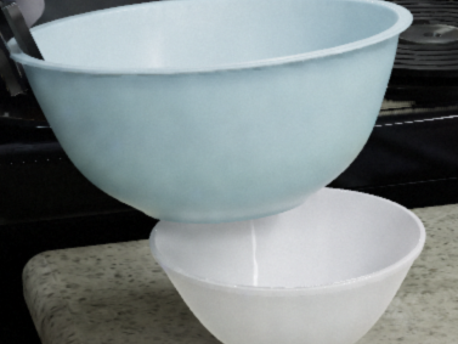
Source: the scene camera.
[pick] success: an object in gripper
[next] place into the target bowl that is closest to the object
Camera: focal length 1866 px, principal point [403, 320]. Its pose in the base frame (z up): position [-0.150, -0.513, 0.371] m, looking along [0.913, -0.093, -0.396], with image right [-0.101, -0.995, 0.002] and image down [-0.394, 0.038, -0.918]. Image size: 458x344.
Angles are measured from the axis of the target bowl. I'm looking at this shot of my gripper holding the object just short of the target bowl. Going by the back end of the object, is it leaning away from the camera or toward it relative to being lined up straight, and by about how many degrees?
Away from the camera, 4.7°
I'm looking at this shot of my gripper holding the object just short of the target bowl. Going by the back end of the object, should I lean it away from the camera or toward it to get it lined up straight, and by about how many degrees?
Toward the camera, 4.7°
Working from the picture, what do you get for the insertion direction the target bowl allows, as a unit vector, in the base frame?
[0.00, 0.00, -1.00]
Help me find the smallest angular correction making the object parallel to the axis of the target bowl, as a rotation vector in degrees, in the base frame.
[3, -5, 0]
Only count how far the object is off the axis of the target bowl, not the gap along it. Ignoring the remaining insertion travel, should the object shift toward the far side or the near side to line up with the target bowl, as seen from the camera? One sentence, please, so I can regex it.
It should shift toward the near side.
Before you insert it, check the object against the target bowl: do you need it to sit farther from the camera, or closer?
Closer
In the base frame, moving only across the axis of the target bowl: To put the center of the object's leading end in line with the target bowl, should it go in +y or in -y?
-y
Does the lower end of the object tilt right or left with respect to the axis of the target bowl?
Right
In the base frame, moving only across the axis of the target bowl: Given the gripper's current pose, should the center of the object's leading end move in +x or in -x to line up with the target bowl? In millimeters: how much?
18.9 mm -x
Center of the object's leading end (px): [226, 199]
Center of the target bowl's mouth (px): [287, 236]
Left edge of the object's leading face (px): [138, 206]
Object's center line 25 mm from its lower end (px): [221, 148]
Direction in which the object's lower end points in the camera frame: [0.06, 0.94, 0.32]
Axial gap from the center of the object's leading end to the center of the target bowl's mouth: 12.4 mm
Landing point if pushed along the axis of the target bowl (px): [227, 224]
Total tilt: 5.6°
